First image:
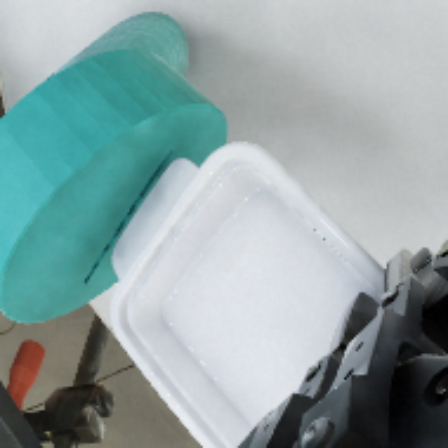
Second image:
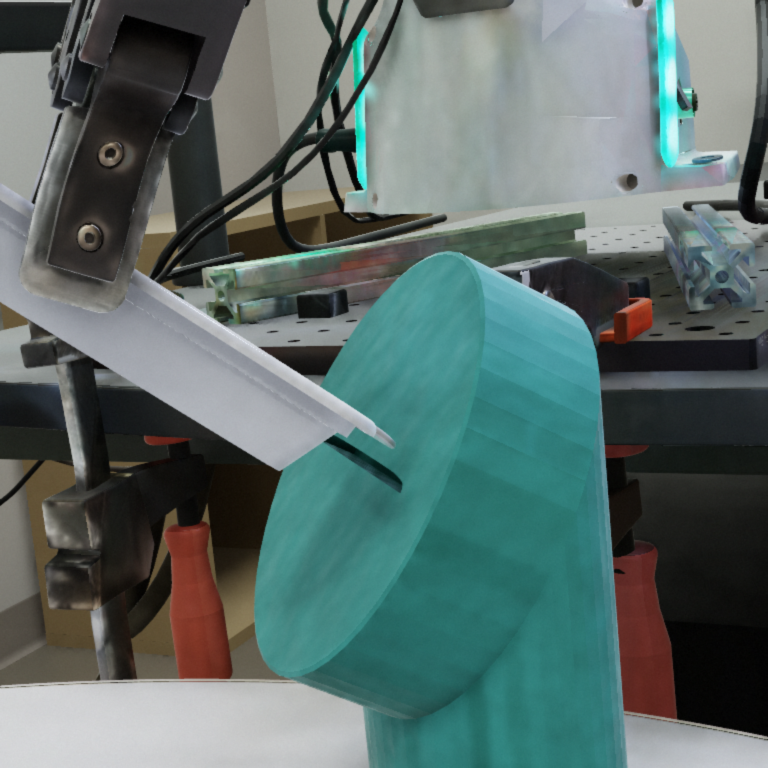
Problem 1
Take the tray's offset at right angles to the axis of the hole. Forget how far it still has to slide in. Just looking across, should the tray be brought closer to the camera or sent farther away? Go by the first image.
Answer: farther away
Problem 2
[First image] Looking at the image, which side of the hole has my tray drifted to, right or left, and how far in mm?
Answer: Right, 10 mm
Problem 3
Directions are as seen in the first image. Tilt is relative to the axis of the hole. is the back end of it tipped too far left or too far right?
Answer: left
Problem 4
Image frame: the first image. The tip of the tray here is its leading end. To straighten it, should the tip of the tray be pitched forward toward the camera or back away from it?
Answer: The tip should be pitched forward toward the camera.
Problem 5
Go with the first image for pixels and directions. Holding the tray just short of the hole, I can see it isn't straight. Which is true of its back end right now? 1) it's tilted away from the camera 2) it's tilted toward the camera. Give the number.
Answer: 2
